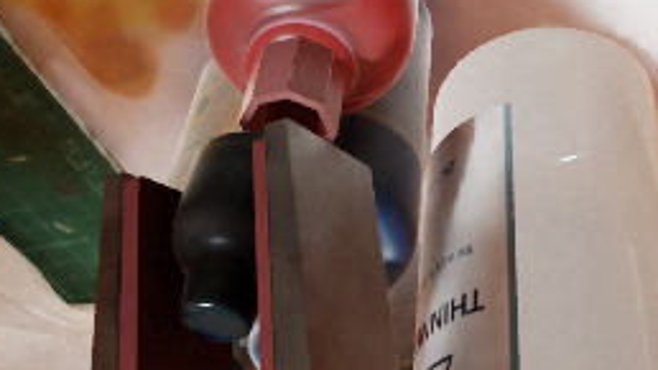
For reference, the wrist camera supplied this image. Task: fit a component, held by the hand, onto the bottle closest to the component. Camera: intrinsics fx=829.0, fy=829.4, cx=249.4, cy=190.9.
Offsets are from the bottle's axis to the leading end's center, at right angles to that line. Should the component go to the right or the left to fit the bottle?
It should go to the right.

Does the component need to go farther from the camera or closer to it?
Closer to the camera, by 5.5 mm.
